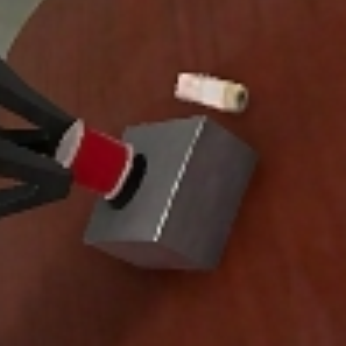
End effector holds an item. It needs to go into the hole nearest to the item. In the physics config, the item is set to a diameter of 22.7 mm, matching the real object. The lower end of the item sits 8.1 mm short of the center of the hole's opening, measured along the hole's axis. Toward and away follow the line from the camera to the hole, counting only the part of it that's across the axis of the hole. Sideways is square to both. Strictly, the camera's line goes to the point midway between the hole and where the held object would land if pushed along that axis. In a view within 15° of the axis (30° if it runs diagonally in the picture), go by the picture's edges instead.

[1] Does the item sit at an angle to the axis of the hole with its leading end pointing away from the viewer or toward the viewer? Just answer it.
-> Toward
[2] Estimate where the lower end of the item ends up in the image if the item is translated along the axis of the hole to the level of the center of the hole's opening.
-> x=132, y=180
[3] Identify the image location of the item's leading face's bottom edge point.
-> x=107, y=199
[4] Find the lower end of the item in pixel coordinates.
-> x=119, y=172
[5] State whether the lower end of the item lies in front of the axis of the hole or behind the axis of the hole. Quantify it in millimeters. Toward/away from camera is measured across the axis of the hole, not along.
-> Unclear from this view: somewhere between 7.0 mm in front and 7.0 mm behind. A closer look or another angle would help.
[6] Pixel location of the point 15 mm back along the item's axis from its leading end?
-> x=90, y=159
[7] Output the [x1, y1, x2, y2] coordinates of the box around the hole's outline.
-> [108, 153, 146, 210]
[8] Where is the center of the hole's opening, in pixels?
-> x=127, y=181
